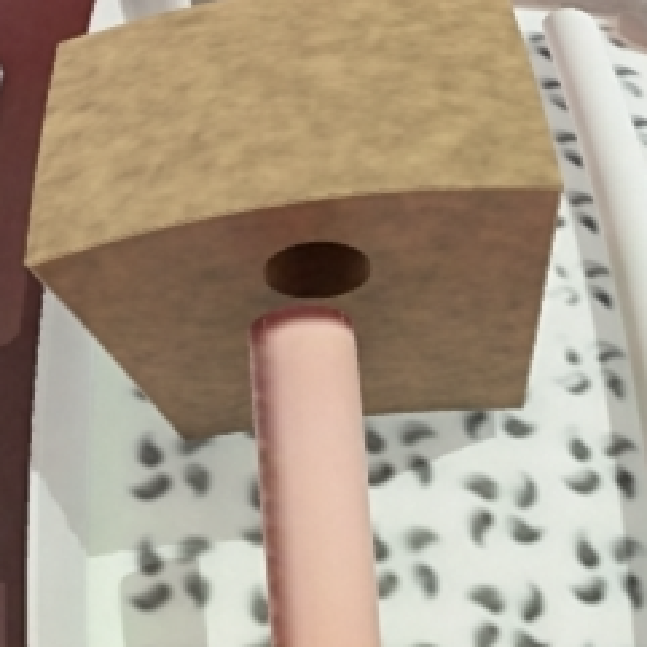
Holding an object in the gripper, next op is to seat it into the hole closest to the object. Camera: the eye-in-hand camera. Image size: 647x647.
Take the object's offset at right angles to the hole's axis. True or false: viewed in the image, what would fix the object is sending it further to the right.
True
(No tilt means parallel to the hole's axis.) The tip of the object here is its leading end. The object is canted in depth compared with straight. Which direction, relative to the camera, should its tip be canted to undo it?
Away from the camera
